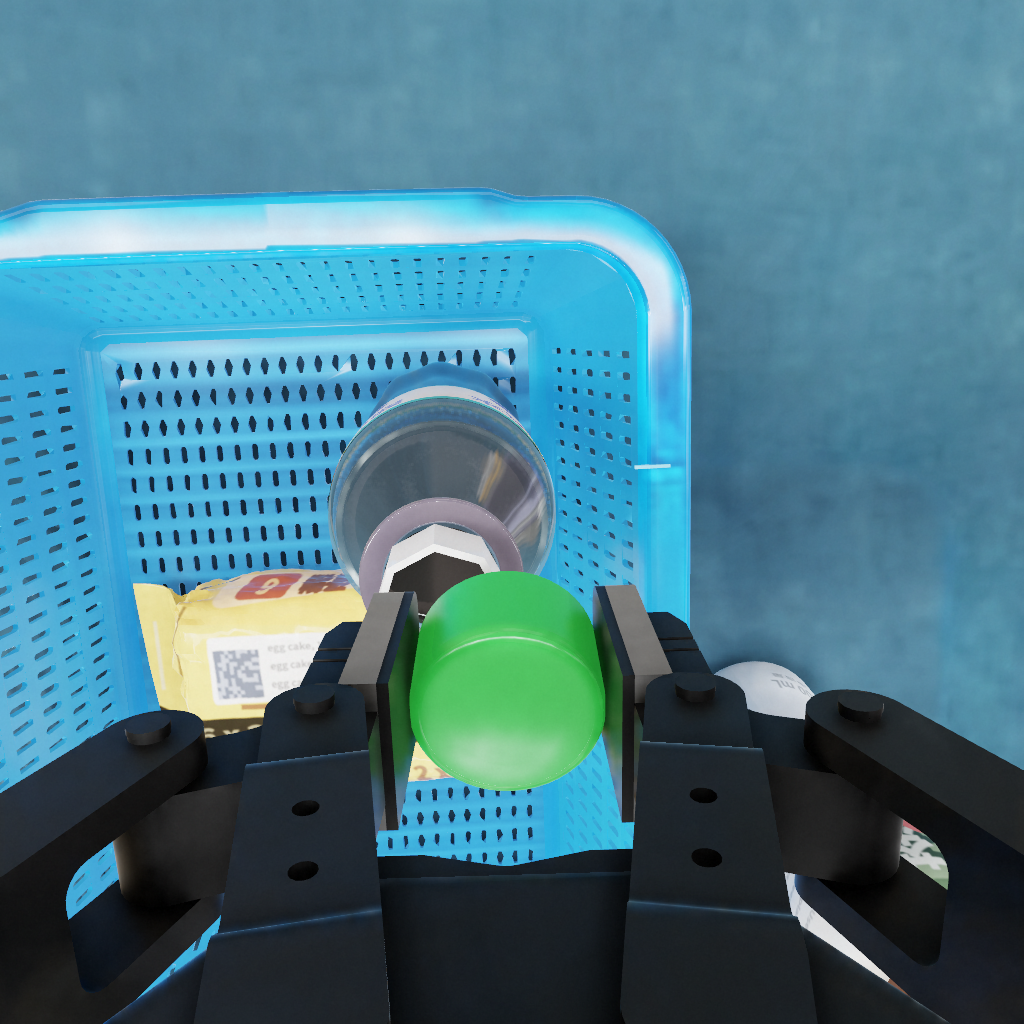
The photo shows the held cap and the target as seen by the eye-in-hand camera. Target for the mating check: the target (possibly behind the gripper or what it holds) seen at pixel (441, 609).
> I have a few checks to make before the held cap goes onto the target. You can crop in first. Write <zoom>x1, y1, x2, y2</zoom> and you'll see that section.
<zoom>300, 280, 780, 760</zoom>
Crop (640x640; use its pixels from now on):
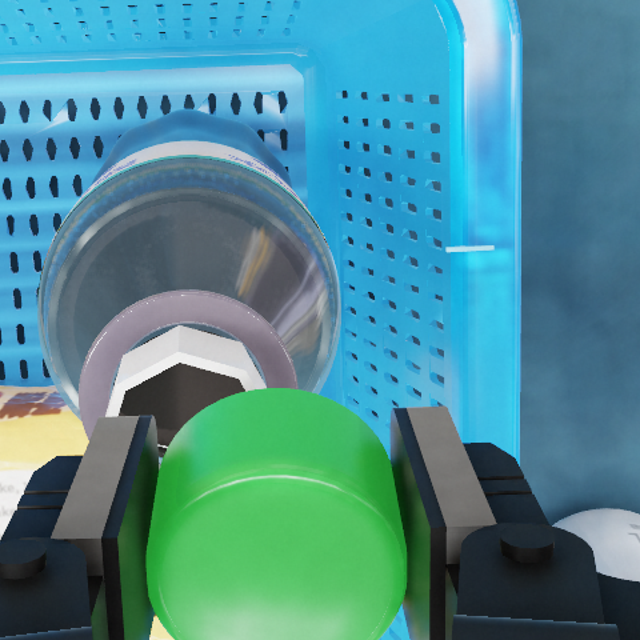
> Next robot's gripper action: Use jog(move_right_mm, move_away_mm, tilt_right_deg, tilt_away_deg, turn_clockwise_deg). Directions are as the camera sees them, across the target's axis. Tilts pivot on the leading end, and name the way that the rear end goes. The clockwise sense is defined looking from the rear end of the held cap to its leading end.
jog(-11.1, -3.0, 4, -11, 0)
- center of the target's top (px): (188, 439)
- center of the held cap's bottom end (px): (275, 493)
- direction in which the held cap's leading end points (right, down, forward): [-0.01, -0.40, 0.92]
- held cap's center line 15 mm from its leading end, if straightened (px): (283, 540)
